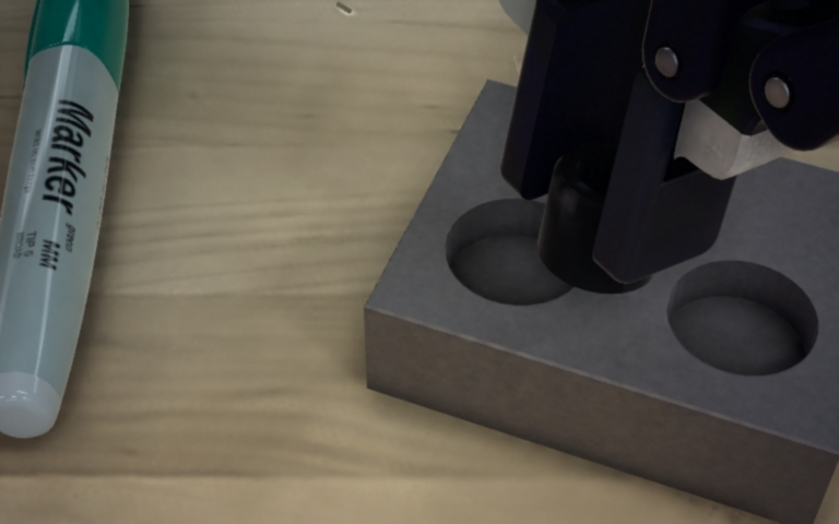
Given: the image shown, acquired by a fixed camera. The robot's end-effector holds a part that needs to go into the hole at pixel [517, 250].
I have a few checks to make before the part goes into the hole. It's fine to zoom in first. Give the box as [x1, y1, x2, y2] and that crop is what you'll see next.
[340, 20, 790, 470]
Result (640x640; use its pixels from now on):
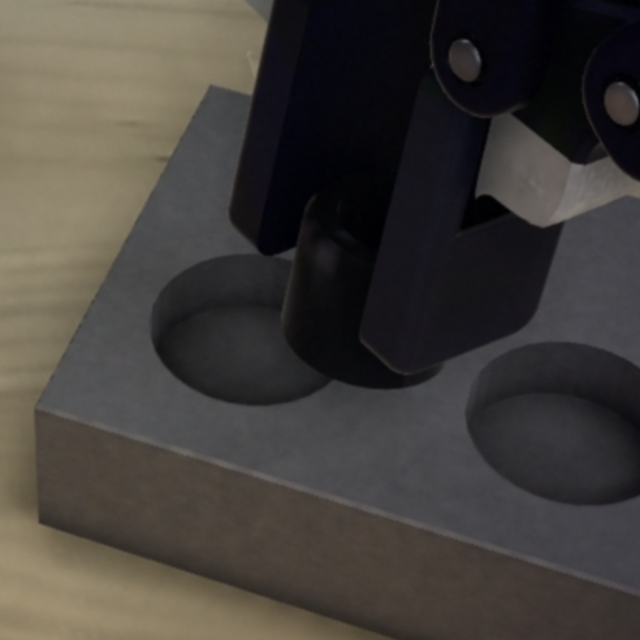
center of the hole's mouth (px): [252, 327]
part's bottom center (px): [366, 331]
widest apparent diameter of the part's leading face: 174 px
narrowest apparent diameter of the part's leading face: 108 px
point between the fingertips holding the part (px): [380, 271]
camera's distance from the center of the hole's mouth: 26.4 cm
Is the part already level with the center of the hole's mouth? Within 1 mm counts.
no
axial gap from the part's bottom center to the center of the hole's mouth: 13.2 mm
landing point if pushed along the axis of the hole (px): [356, 402]
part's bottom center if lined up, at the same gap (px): [258, 256]
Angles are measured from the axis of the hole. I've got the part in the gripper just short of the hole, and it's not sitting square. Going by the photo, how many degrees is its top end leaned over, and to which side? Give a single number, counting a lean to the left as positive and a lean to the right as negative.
-4.8°
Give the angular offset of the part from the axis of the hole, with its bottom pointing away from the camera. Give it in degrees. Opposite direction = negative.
-8.1
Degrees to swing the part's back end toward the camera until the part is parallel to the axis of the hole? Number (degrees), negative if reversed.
8.1
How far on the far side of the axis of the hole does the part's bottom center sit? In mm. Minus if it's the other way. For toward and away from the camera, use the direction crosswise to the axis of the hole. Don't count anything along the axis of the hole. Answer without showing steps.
-10.4
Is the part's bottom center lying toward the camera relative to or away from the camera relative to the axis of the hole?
toward
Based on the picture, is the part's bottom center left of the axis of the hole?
no
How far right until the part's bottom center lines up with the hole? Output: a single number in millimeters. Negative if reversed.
-13.9
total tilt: 9.4 deg
